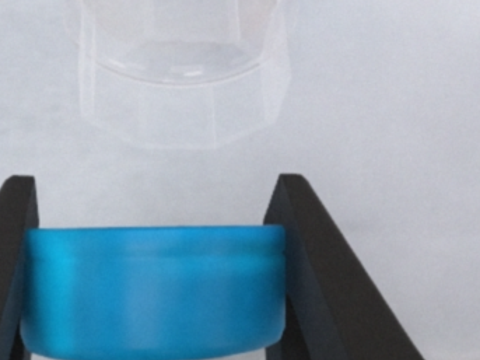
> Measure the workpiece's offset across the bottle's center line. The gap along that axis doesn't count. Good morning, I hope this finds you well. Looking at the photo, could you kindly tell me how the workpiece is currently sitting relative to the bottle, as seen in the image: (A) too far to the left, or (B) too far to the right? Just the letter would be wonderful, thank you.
A

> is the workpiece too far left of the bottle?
yes

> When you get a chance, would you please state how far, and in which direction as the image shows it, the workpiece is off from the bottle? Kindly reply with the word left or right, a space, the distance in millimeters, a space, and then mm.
left 3.7 mm

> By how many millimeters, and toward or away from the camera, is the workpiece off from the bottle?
10.7 mm away from the camera.

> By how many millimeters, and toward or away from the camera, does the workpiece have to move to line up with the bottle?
10.7 mm toward the camera.

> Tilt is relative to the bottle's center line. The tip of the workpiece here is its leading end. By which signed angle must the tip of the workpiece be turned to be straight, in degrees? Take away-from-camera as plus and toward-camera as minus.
+24°

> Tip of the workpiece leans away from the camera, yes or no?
No

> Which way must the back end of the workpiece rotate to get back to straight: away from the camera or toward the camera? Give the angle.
Toward the camera, 24°
